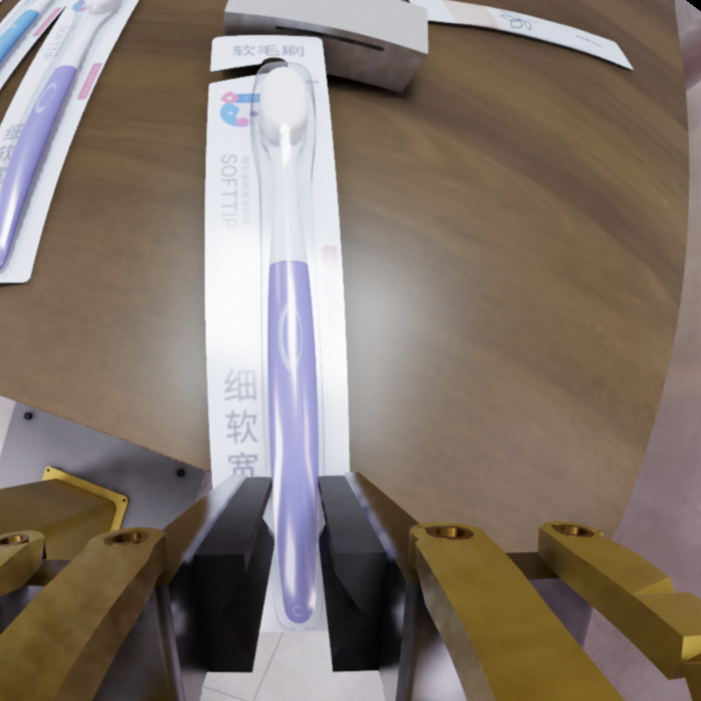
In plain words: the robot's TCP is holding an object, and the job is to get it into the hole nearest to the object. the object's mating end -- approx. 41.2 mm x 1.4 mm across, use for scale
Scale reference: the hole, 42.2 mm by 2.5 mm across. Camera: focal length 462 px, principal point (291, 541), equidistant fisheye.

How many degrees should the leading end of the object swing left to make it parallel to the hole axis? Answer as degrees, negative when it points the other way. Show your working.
Leading end at (267, 35)
50 mm back along its center line: (269, 120)
If it were straight, that would be at (246, 117)
The difference has a component of 23.4 px right
At about 2.97 px/mm, that's 23.4 / 2.97 = 7.9 mm
Its back end leans asin(7.9 / 50) = 9° that way, so its leading end points left
Answer: -9

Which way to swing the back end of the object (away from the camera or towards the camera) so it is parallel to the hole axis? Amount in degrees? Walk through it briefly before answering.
If it were straight, the object would be seen about 40° from end-on
It's seen about 40° from end-on
Its back end leans 40 - 40 = 0°
Answer: 0 degrees

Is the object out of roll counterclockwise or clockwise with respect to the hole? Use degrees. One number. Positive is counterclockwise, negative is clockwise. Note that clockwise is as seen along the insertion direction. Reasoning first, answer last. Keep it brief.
Across its leading end, its midline runs from (213, 37) to (320, 37)
Matched to the hole, that would run from (213, 34) to (319, 40)
So it's rolled about 4° counterclockwise
Answer: 4

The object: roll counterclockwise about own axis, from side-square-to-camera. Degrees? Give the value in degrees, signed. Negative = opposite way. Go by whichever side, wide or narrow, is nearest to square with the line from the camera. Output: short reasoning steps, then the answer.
Across its leading end, its midline runs from (213, 37) to (320, 37)
Square to the camera, that would run from (213, 39) to (320, 35)
So it's rolled about 3° clockwise
Answer: -3

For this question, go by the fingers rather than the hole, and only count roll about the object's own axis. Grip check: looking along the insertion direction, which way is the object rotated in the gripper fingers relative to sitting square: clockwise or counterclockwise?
Clockwise
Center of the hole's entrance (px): (330, 36)
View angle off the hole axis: 39 degrees
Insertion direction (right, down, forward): [0.12, -0.97, -0.20]
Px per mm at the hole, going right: 2.6
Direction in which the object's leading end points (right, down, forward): [-0.04, -0.97, -0.23]
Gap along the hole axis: 3.7 mm
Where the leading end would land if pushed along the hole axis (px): (268, 30)
